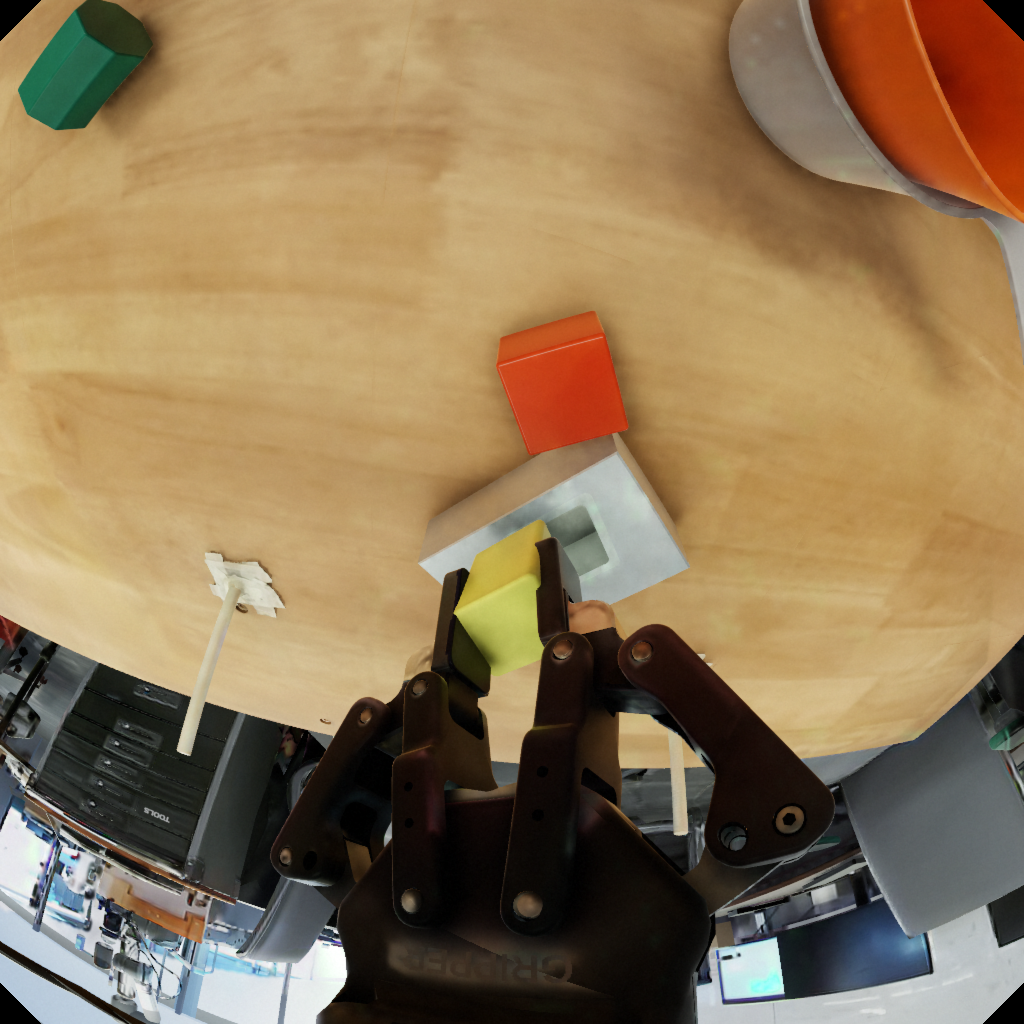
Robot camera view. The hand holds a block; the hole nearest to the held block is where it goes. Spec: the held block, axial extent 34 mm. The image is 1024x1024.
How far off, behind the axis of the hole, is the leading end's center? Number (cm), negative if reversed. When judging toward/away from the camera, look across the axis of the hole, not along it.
-0.2
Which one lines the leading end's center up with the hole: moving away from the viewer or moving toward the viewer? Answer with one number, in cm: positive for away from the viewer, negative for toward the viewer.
+0.2
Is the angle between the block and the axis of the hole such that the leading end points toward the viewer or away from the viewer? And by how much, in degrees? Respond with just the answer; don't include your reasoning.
away, 11.6°
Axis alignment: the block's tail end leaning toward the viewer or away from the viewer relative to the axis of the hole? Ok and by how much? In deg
toward, 11.6°
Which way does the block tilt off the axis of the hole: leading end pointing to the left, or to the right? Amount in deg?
right, 4.8°
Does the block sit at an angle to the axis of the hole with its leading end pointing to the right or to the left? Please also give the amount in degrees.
right, 4.8°
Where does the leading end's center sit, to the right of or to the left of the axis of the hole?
left
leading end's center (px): (524, 569)
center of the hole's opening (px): (563, 551)
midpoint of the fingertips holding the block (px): (512, 572)
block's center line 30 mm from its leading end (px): (513, 622)
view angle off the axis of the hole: 41.9°
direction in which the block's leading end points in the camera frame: [0.13, -0.43, 0.89]
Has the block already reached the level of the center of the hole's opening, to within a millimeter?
no
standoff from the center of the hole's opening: 1.1 cm
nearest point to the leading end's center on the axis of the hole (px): (564, 571)
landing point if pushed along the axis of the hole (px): (524, 549)
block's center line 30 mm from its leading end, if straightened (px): (523, 636)
